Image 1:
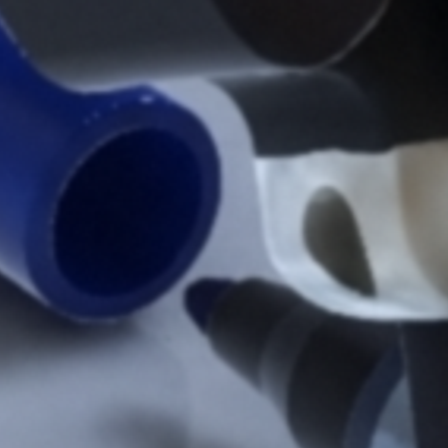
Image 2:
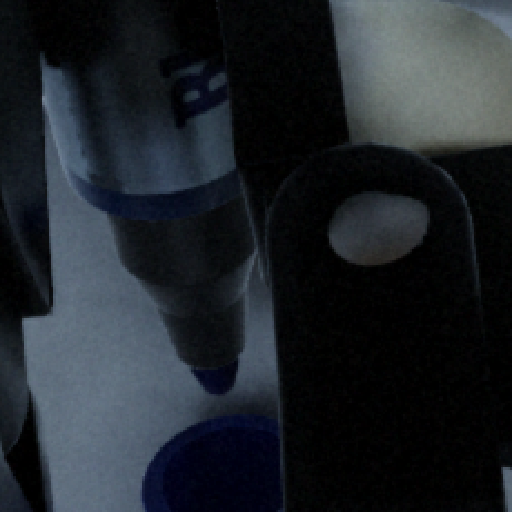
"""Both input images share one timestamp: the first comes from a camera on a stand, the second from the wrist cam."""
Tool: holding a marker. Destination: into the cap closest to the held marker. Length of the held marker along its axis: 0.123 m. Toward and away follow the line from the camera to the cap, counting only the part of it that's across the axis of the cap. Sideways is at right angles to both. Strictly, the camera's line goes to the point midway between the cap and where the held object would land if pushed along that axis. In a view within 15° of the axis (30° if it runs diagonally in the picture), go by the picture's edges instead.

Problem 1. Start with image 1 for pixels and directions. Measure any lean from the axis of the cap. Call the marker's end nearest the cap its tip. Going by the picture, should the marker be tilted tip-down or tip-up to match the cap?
tip-up
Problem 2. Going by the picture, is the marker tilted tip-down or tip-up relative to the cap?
tip-down
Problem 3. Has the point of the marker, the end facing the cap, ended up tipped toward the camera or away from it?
Away from it
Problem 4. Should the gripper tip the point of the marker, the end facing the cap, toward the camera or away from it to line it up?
Toward the camera
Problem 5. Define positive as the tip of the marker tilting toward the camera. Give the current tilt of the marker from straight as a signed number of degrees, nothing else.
-3
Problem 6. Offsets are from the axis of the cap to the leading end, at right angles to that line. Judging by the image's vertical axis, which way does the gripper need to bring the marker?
Up
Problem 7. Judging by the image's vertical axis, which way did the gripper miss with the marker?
Down
